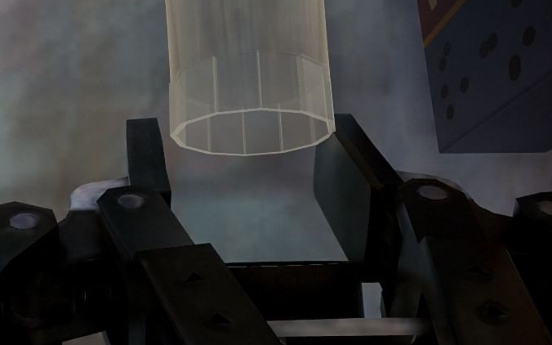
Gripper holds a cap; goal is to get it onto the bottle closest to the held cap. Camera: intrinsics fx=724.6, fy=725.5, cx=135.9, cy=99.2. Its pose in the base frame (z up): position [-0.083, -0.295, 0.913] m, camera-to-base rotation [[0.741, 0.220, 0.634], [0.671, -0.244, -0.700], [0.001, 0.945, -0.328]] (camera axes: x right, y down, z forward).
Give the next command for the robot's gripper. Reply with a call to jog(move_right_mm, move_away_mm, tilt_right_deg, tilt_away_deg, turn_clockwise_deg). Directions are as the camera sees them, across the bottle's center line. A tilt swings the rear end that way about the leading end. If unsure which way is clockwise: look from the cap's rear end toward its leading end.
jog(0.5, -2.3, 0, -8, 0)

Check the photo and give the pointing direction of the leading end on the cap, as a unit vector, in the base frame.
[-0.11, 0.08, -0.99]

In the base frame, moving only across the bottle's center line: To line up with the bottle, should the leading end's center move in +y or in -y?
+y

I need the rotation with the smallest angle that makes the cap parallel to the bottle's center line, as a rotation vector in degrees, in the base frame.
[-5, -6, 0]
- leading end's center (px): (256, 263)
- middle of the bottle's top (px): (251, 134)
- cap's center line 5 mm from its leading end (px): (258, 288)
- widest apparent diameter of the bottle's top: 166 px
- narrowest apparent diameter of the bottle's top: 46 px
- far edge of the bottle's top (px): (253, 155)
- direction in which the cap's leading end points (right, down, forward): [-0.03, -0.98, 0.20]
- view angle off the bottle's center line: 74 degrees

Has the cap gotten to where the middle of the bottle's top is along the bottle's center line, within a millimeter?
no
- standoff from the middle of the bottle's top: 27 mm
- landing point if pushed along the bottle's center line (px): (249, 137)
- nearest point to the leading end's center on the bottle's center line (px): (259, 261)
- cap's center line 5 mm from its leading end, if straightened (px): (258, 288)
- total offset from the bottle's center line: 2 mm
